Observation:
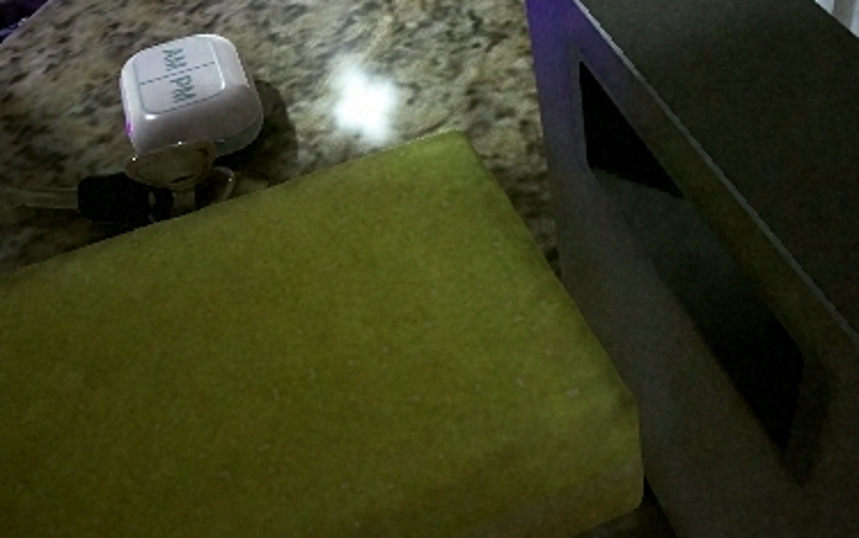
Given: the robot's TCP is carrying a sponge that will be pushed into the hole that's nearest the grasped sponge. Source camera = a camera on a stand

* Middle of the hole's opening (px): (671, 238)
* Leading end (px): (547, 288)
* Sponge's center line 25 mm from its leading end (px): (388, 348)
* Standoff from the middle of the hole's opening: 20.7 mm
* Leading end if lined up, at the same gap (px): (547, 282)
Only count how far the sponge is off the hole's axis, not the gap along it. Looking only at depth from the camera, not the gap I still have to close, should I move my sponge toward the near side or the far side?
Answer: Toward the near side.
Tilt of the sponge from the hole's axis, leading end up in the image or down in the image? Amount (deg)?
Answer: Up, 0.9°
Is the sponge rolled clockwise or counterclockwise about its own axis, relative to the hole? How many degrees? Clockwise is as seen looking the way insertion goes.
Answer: Counterclockwise, 5.0°
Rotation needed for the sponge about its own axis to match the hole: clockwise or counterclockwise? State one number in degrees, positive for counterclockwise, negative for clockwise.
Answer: -5.0
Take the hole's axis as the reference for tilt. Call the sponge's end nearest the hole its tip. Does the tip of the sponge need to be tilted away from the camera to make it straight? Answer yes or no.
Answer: no
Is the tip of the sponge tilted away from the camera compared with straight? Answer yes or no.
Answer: yes
